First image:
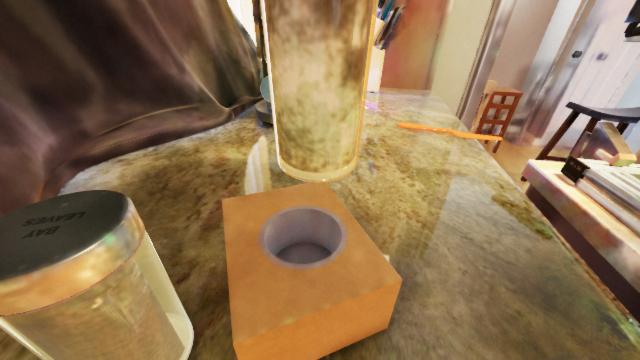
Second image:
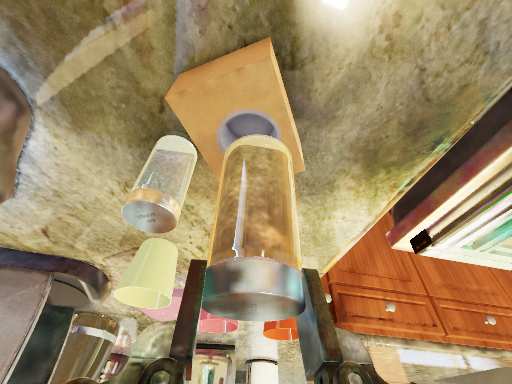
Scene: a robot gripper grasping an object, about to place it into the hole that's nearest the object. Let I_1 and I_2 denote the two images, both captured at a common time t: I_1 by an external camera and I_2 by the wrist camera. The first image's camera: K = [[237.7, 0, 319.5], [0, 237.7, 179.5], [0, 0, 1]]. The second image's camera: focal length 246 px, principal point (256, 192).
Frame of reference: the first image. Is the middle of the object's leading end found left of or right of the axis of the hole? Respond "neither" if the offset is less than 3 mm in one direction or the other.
Right
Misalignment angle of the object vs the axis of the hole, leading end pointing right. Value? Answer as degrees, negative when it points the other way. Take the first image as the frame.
0
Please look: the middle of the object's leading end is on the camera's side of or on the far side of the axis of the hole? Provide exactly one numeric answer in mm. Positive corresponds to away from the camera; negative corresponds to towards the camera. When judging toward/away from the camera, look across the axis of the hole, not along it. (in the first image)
12.2
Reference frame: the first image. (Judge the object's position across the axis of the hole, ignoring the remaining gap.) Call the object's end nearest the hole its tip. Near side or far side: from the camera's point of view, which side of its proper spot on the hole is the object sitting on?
Far side
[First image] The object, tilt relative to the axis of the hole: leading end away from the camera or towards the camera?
Away
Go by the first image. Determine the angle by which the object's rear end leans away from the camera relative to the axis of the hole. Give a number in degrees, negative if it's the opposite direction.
-5
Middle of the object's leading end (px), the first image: (317, 161)
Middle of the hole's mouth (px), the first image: (303, 232)
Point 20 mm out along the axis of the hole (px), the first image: (302, 206)
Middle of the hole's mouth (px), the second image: (249, 139)
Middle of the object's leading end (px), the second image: (258, 159)
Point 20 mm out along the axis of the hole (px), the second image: (247, 154)
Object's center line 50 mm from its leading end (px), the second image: (255, 224)
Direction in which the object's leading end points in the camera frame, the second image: [0.03, -0.77, 0.64]
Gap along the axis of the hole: 42.0 mm
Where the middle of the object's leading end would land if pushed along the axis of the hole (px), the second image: (259, 126)
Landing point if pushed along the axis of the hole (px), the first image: (316, 219)
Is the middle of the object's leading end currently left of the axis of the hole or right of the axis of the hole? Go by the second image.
Right
